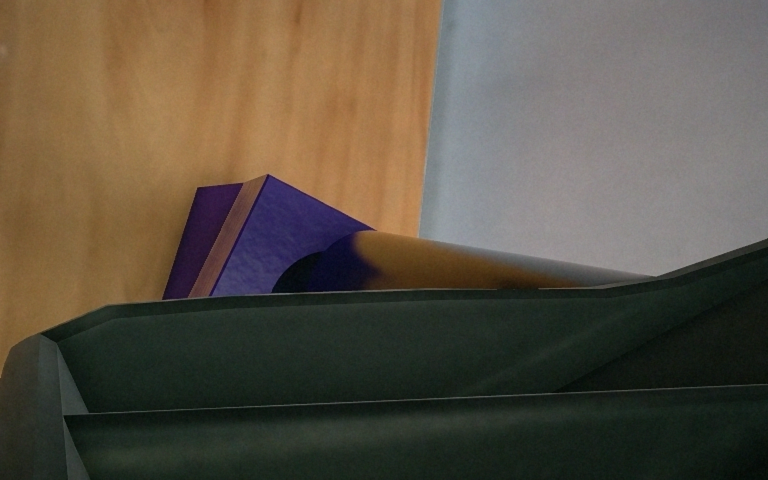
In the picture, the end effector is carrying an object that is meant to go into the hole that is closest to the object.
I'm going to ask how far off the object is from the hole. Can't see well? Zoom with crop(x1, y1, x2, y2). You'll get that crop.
crop(200, 120, 540, 460)
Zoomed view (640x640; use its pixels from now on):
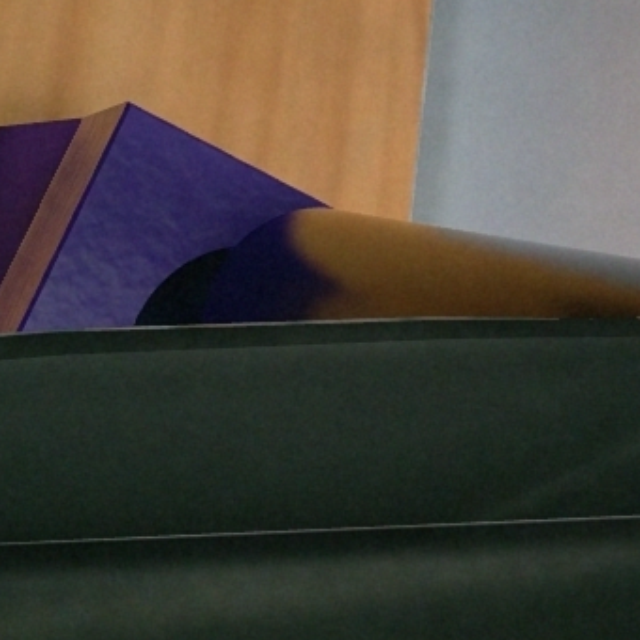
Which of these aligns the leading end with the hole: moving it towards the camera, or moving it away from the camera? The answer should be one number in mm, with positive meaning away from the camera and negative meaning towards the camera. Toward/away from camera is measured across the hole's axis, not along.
-5.9
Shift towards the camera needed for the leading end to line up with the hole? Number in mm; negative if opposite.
5.9
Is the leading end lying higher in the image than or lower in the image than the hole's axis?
Higher
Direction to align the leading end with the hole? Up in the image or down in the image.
Down
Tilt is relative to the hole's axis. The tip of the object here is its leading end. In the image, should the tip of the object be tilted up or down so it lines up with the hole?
down
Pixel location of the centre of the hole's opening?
(247, 371)
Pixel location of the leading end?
(314, 323)
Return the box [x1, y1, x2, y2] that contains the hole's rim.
[123, 245, 364, 496]
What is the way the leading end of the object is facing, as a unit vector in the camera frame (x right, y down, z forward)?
[-0.33, -0.06, 0.94]
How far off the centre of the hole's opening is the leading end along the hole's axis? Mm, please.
8.3 mm
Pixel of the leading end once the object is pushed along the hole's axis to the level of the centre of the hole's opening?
(297, 320)
